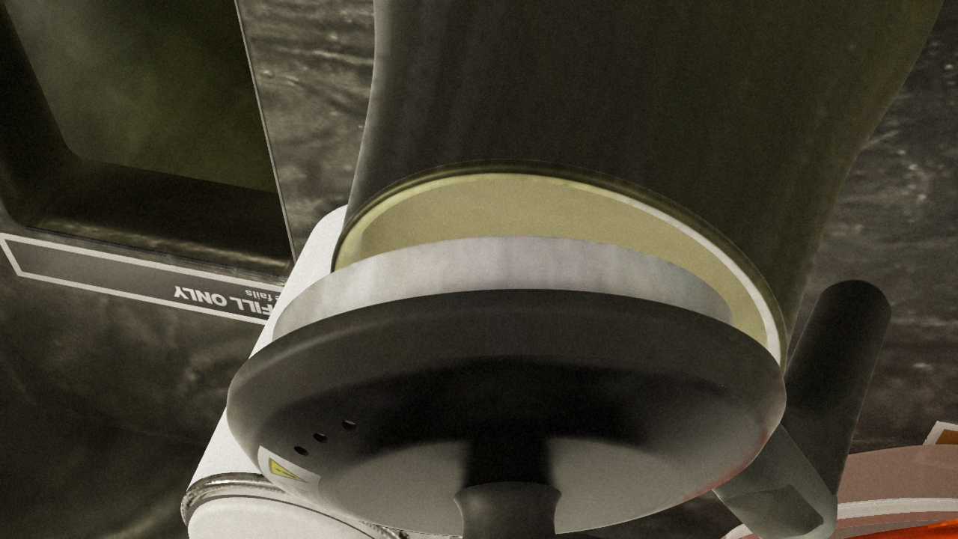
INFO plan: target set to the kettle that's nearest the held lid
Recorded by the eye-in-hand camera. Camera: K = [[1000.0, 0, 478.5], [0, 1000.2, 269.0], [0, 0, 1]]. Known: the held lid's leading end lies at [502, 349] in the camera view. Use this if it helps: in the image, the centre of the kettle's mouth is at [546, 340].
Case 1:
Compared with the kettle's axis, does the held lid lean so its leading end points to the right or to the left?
Left
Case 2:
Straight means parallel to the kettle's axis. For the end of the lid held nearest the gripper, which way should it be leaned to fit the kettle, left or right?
left
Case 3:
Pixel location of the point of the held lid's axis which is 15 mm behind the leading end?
[505, 444]
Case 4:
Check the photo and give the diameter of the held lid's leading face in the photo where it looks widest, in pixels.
461 px
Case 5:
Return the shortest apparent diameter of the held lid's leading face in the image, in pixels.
193 px
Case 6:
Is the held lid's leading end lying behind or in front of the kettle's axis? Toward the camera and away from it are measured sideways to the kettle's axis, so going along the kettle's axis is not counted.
In front
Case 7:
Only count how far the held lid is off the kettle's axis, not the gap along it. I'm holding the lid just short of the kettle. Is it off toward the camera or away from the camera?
It's off toward the camera.
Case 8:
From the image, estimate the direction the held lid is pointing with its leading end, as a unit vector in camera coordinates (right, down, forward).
[-0.02, -0.88, 0.48]
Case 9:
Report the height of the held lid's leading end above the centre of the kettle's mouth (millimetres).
17.3 mm
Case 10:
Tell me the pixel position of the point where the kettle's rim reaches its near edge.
[591, 193]
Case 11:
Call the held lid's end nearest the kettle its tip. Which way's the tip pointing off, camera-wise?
Toward the camera.
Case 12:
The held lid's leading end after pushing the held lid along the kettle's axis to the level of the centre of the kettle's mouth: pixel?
[527, 266]
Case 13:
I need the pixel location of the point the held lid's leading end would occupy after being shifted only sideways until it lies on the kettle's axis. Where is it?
[525, 421]
